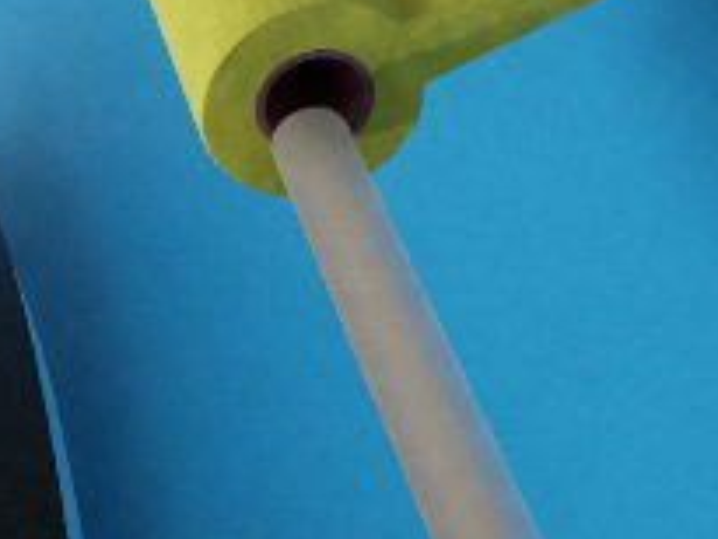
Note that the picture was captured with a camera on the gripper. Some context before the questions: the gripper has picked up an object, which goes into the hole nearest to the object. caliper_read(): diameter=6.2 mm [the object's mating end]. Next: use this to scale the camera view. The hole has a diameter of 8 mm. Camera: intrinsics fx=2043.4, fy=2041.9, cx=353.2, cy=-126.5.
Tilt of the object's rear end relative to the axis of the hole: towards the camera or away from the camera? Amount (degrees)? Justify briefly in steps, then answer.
If it were straight, the object would be seen about 38° from end-on
It's seen about 39° from end-on
Its rear end leans 39 - 38 = 1° away from the camera, so its leading end points towards the camera
Answer: 1° away

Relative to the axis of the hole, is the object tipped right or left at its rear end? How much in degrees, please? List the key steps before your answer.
Leading end at (308, 137)
30 mm back along its center line: (430, 413)
If it were straight, that would be at (431, 409)
The difference has a component of 3.0 px left
At about 16.0 px/mm, that's 3.0 / 16.0 = 0.2 mm
Its rear end leans asin(0.2 / 30) = 0° that way
Answer: 0°

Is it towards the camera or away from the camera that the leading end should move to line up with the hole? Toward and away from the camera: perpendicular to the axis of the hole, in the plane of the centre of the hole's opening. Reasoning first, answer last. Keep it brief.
Leading end at (308, 137), hole at (315, 102)
Gap along the axis ≈ 1.4 mm
Pushed straight in, it lands at (303, 126)
Its miss has a component of 17.3 px away from the camera
Scale that way ≈ 10.53 px/mm
Offset = 17.3 / 10.53 = 1.6 mm
Answer: Towards

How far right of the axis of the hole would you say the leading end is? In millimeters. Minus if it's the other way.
-1.6

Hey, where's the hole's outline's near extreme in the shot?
(297, 62)

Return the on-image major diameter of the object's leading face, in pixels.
80

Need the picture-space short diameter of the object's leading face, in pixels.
63

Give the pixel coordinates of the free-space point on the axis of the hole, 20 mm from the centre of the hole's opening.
(393, 267)

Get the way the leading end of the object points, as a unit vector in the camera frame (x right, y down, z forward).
[-0.27, -0.47, 0.84]

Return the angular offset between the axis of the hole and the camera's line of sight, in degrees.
38

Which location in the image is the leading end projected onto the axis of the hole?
(320, 112)
